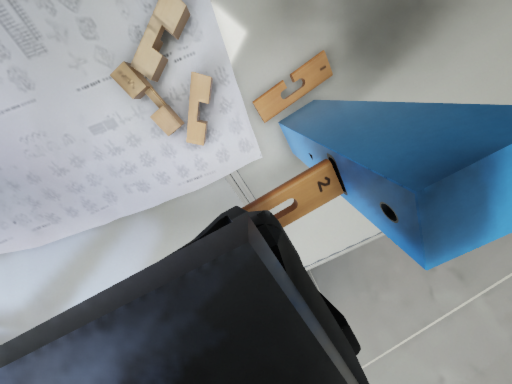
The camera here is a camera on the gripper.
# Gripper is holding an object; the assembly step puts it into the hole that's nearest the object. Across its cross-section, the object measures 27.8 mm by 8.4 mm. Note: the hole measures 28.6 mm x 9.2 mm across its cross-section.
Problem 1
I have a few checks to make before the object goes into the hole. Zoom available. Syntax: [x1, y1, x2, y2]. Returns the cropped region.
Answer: [250, 120, 370, 240]
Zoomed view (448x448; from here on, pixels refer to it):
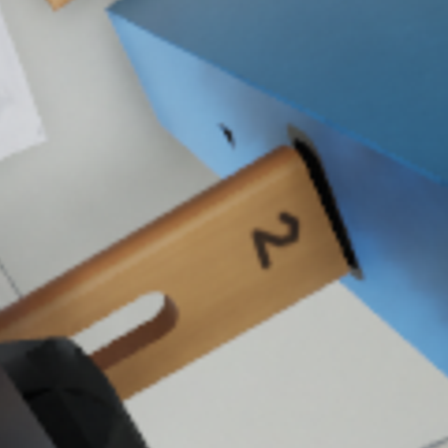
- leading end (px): (314, 210)
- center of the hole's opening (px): (326, 206)
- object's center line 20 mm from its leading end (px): (218, 266)
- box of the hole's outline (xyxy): [293, 139, 357, 268]
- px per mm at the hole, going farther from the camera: 1.6
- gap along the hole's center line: 2.2 mm
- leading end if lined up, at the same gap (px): (315, 212)
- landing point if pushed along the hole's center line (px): (325, 204)
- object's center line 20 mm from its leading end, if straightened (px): (216, 265)
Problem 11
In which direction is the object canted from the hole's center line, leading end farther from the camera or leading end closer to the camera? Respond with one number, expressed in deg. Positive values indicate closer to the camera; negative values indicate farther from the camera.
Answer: -4
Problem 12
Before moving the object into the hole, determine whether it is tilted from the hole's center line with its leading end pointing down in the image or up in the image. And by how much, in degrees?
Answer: 1° up
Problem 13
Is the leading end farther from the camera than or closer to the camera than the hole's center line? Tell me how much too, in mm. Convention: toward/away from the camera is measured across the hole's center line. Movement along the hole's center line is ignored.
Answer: Hard to tell from this view: probably between 6.0 mm closer and 5.0 mm farther. I'd look again from closer, or from another side.
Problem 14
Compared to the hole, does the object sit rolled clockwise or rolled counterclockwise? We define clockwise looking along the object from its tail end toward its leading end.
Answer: counterclockwise
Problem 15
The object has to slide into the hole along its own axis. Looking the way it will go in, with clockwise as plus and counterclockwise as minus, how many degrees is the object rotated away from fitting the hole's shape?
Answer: -8°
